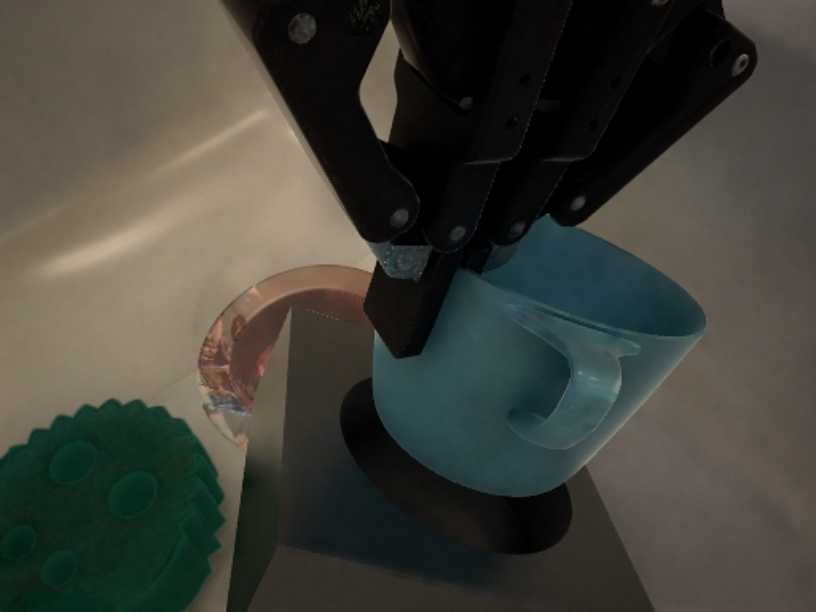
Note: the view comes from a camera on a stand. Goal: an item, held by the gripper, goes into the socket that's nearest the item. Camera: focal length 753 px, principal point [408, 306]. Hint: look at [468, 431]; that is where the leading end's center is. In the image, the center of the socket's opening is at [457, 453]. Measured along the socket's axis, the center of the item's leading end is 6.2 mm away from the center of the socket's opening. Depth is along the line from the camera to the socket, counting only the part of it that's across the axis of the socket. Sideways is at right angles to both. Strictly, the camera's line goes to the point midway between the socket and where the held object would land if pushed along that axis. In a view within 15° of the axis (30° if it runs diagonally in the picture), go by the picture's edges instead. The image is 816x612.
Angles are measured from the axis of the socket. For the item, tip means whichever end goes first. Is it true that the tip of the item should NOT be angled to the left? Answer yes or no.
no

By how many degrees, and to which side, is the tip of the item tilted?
5° to the right

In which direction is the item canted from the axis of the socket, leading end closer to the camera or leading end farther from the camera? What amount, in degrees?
Closer, 1°

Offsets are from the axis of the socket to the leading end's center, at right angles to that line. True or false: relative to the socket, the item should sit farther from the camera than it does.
False

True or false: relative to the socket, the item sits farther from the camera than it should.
True

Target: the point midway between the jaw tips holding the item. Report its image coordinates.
[404, 332]

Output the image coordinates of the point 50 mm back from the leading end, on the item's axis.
[528, 297]

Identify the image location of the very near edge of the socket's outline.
[418, 522]

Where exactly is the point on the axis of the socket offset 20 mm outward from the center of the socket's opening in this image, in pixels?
[485, 405]

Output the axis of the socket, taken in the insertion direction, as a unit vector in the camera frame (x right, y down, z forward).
[-0.40, 0.82, 0.40]

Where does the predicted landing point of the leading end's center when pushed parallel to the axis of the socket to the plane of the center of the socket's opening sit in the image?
[460, 446]

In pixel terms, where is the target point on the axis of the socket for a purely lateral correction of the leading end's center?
[466, 438]

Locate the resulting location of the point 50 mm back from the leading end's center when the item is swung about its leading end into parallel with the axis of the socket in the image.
[541, 304]
